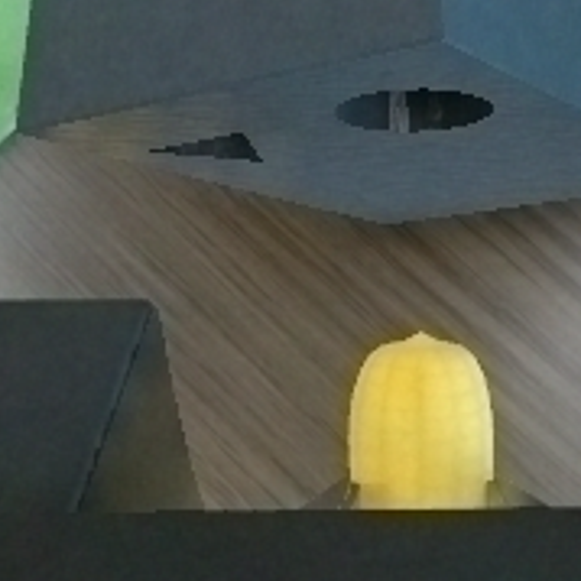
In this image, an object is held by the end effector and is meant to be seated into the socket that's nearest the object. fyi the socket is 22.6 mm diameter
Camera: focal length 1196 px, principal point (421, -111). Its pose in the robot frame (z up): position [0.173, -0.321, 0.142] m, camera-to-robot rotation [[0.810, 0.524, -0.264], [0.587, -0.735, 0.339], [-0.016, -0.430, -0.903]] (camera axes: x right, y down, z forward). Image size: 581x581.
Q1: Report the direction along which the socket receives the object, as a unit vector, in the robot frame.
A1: [-0.61, 0.79, 0.00]
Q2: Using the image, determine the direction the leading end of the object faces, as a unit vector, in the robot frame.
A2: [-0.58, 0.79, 0.21]
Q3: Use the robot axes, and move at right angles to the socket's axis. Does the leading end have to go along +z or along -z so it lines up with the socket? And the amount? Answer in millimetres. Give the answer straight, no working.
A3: 3 mm -z
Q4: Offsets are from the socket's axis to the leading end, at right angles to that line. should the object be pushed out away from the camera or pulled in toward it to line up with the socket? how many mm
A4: pushed out away from the camera, 3 mm
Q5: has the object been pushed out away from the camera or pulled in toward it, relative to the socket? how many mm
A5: pulled in toward the camera, 3 mm
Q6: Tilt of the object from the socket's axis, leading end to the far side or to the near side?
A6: near side
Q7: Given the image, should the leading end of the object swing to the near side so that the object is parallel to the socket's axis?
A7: no
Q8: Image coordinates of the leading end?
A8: (420, 331)
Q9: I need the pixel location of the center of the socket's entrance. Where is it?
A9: (413, 111)
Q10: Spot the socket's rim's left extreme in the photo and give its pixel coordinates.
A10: (333, 113)
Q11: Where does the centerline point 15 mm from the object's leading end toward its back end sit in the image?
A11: (421, 458)
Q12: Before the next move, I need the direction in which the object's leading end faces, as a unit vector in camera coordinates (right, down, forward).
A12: [-0.01, -0.97, 0.23]
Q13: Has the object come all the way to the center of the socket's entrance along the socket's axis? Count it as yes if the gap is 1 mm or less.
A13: no
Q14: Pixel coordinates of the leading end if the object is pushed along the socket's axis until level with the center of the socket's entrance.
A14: (414, 106)
